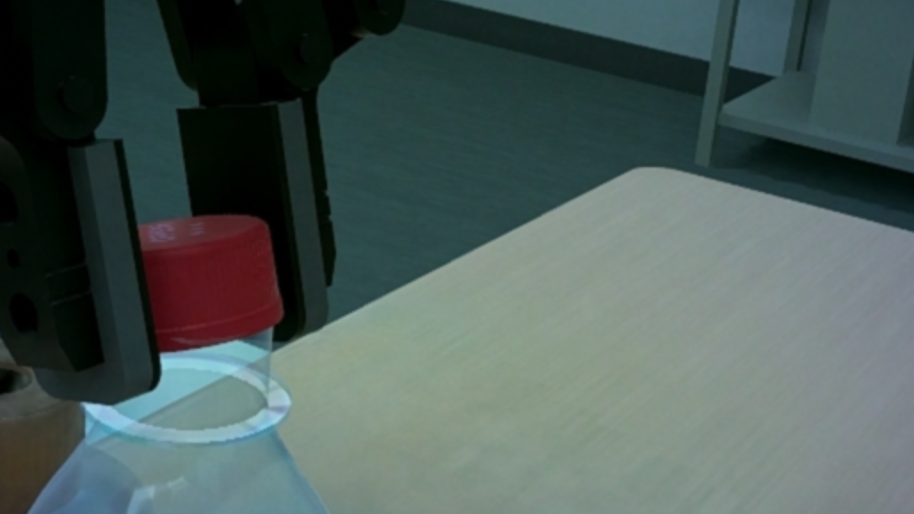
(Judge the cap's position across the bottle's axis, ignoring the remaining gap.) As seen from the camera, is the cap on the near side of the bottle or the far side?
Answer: far
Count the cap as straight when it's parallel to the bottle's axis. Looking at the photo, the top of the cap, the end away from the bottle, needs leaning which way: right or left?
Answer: right
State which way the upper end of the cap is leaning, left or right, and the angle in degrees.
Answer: Left, 10.9 degrees
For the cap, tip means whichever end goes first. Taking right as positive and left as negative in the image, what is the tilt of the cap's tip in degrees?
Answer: 10.9°
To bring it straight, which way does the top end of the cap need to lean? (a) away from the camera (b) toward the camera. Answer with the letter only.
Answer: b
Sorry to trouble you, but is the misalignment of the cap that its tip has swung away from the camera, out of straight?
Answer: No
